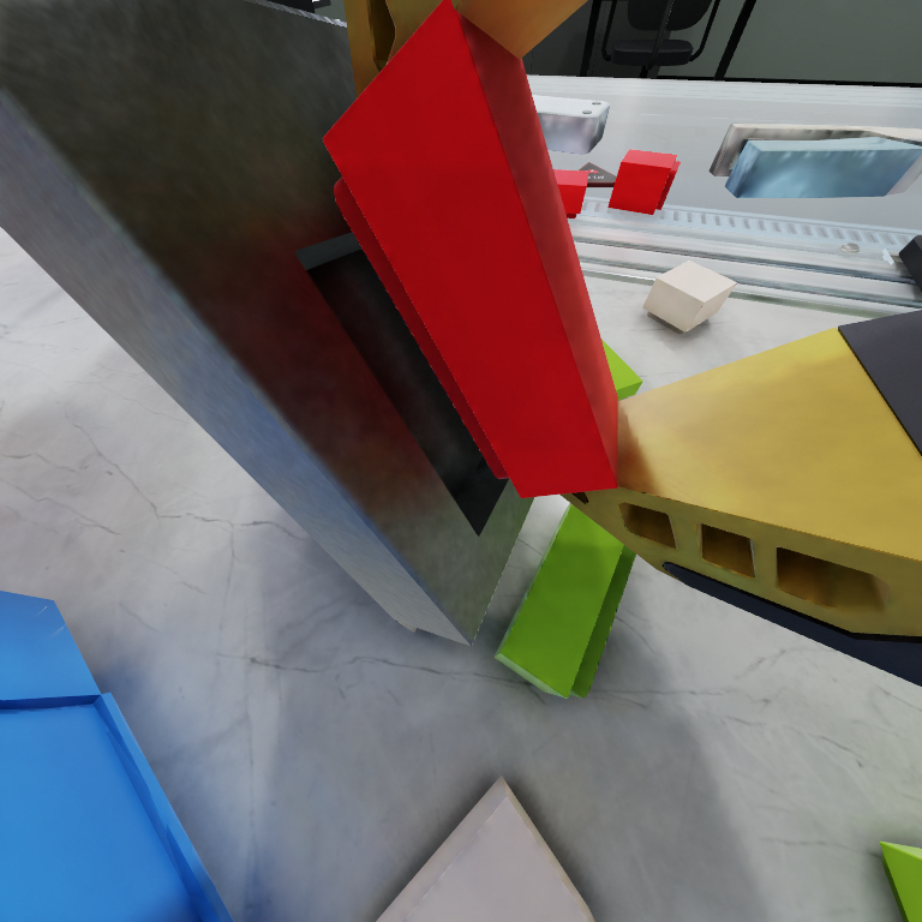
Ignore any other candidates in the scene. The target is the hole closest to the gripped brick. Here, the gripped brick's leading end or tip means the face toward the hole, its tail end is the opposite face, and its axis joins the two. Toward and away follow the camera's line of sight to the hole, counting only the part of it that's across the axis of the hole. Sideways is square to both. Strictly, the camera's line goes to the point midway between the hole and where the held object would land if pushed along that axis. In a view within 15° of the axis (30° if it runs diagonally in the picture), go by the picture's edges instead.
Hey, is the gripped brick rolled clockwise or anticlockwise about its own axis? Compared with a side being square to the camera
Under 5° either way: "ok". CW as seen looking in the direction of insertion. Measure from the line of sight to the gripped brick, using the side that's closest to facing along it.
anticlockwise
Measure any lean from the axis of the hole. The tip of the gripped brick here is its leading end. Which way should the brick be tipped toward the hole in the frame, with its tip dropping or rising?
rising
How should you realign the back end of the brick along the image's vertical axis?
Tilt it down
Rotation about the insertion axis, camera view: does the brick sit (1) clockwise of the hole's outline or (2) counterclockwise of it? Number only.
2
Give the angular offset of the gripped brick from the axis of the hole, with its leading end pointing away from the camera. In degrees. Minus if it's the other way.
-7
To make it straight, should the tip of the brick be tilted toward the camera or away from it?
The tip should be tilted 7° away from the camera.
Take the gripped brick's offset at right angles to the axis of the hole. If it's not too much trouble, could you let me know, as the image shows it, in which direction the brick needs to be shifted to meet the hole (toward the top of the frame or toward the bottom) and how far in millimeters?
Toward the bottom of the frame, 8.1 mm
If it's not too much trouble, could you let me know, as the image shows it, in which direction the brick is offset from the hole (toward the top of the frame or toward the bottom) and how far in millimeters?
Toward the top of the frame, 8.1 mm
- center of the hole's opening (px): (446, 385)
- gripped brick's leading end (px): (456, 341)
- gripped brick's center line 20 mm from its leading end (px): (550, 300)
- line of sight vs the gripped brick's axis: 62°
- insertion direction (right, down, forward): [-0.78, 0.08, 0.62]
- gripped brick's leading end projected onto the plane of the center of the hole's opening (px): (436, 348)
